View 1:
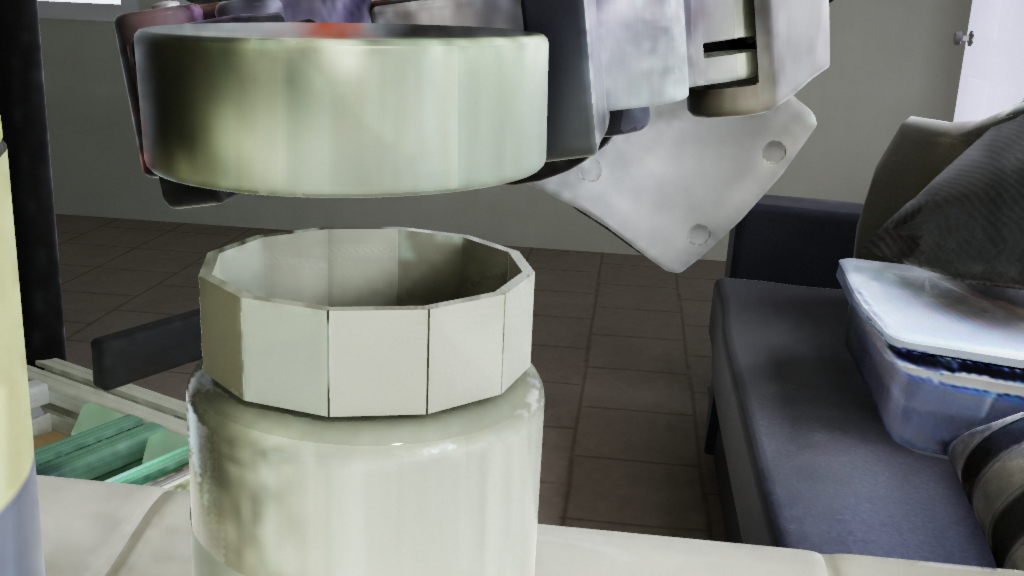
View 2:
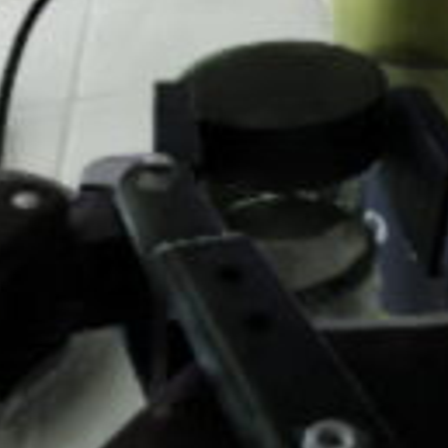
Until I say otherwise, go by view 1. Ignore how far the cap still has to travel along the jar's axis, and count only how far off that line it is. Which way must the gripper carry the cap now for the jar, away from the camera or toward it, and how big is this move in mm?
Away from the camera, 1 mm.
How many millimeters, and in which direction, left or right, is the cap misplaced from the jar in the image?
2 mm, left
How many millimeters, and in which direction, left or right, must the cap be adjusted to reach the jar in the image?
2 mm, right
